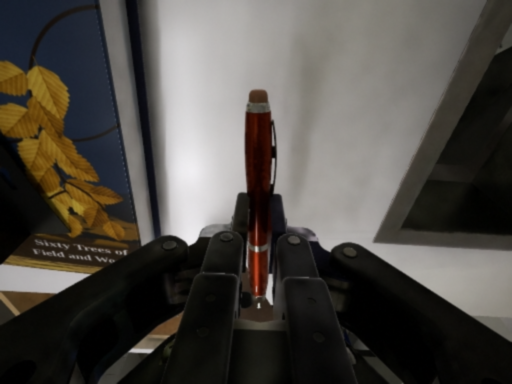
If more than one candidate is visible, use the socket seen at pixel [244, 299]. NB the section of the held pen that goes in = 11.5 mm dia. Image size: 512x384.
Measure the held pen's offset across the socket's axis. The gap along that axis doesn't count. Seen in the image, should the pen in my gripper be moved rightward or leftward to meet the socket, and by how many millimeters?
Leftward, 10 mm
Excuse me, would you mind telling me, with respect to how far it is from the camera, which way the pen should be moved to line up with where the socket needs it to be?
Farther from the camera
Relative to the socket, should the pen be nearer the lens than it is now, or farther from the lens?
Farther
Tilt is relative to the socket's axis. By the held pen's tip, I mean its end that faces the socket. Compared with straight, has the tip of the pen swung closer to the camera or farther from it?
closer
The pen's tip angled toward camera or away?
toward
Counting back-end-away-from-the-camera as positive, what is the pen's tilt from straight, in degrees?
7 degrees
